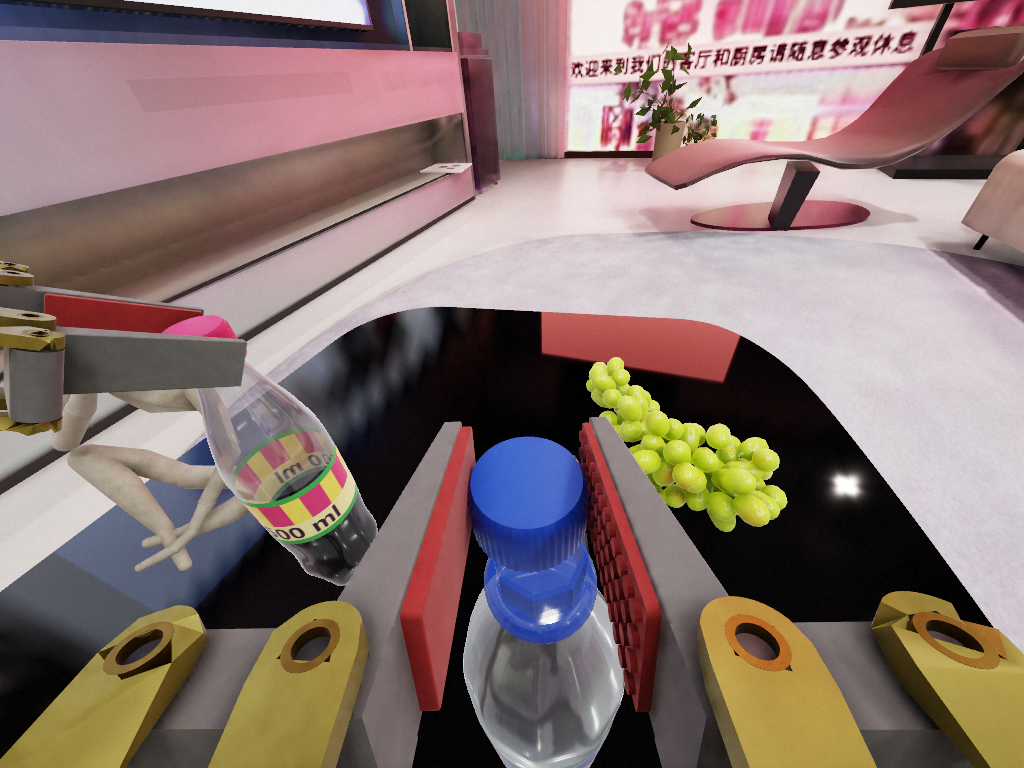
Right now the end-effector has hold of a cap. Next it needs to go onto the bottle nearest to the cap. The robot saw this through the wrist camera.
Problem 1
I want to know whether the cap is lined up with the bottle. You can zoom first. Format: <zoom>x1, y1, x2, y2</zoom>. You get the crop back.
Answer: <zoom>430, 400, 670, 640</zoom>
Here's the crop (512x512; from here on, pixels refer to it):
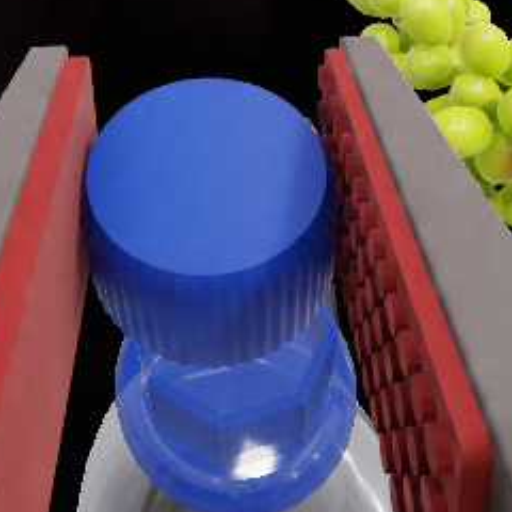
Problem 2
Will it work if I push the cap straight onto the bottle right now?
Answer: No. Move the cap 2 mm right and 8 mm toward the camera. Then guide it straight on.
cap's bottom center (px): x=211, y=245
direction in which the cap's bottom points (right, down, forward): [0.07, 0.79, 0.62]
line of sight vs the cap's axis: 33°
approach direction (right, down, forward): [0.06, 0.77, 0.63]
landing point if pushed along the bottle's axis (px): x=212, y=259
